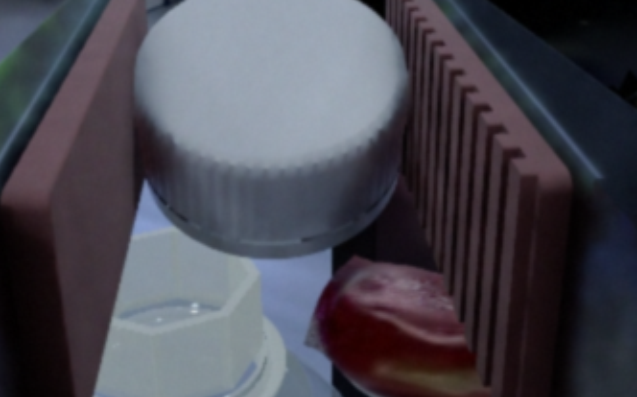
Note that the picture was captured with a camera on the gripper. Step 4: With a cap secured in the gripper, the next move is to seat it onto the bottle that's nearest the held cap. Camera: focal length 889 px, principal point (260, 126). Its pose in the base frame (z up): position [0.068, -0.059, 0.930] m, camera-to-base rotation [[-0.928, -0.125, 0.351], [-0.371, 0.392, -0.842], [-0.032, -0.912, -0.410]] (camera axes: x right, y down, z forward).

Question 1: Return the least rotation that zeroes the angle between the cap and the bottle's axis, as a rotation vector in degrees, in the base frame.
[21, 9, 0]
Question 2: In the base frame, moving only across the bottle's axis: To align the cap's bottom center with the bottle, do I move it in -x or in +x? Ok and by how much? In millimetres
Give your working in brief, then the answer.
Move right ≈ -14.2 mm, along [-0.90, -0.44, 0.00]
Move away from the camera ≈ 4.0 mm, along [0.44, -0.90, 0.00]
x: -14.2 × -0.9 + 4.0 × 0.44 = 14.5 mm
Final answer: +x, 14.5 mm
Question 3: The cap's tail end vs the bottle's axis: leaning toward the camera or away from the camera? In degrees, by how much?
toward, 23°
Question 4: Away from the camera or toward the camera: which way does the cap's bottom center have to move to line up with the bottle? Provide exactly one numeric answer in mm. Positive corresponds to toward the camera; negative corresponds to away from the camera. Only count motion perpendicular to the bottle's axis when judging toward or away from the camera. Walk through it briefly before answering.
Bottom at (271, 153), bottle at (164, 275)
Gap along the axis ≈ 18.7 mm
Pushed straight on, it lands at (275, 285)
Its miss has a component of 17.6 px toward the camera
Scale that way ≈ 4.37 px/mm
Offset = 17.6 / 4.37 = 4.0 mm
Final answer: -4.0
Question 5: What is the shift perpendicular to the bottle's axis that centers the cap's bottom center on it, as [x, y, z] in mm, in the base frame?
[14.5, 2.7, 0.0]
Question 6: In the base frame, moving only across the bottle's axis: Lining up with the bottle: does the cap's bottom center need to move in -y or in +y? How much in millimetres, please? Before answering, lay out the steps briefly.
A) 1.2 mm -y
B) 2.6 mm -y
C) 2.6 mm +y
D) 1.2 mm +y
Move right ≈ -14.2 mm, along [-0.90, -0.44, 0.00]
Move away from the camera ≈ 4.0 mm, along [0.44, -0.90, 0.00]
y: -14.2 × -0.44 + 4.0 × -0.9 = 2.6 mm
Final answer: C
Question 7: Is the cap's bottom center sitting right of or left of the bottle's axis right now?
right
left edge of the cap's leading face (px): (143, 162)
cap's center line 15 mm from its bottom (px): (269, 61)
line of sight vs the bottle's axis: 57°
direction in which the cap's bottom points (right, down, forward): [0.02, 0.67, 0.74]
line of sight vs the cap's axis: 41°
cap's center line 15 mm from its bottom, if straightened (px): (267, 32)
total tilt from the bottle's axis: 23°
